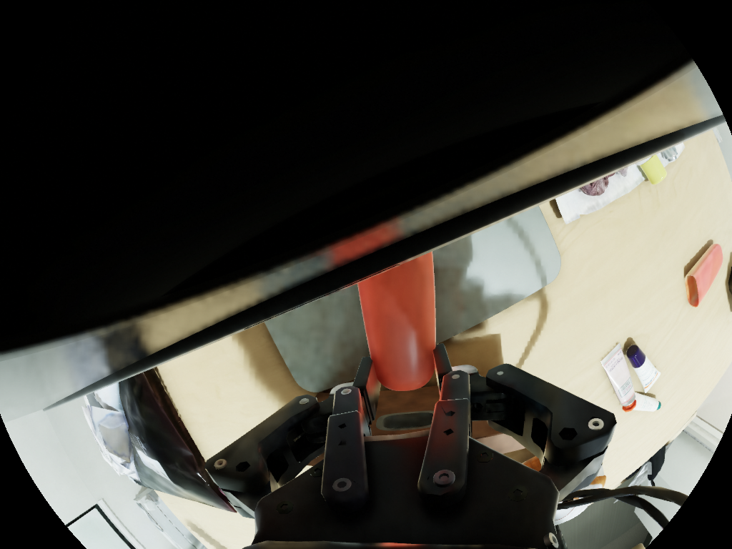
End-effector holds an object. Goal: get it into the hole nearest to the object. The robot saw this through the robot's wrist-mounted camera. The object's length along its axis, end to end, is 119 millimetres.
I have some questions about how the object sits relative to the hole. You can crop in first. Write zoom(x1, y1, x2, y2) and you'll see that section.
zoom(280, 230, 530, 480)
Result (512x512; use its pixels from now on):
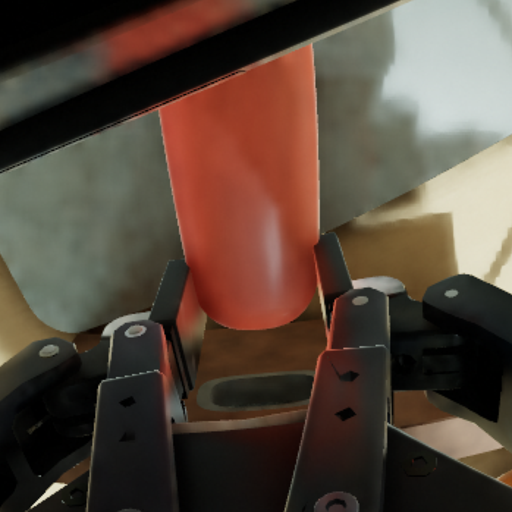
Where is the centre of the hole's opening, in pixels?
(264,390)
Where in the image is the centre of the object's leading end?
(258,324)
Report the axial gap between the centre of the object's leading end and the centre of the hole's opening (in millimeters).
29.8 mm
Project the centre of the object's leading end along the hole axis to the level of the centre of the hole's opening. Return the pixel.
(266,404)
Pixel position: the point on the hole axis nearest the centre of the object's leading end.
(257,312)
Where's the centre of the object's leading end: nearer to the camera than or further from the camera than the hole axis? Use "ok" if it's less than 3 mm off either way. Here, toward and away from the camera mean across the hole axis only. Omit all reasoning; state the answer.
nearer
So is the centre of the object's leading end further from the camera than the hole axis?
no
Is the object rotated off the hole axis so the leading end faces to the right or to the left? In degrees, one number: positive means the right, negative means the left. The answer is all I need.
-1
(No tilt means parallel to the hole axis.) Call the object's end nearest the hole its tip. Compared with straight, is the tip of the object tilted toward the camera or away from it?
The tip is tilted 3° away from the camera.
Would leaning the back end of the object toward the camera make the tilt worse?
Yes
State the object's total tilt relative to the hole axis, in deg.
4°
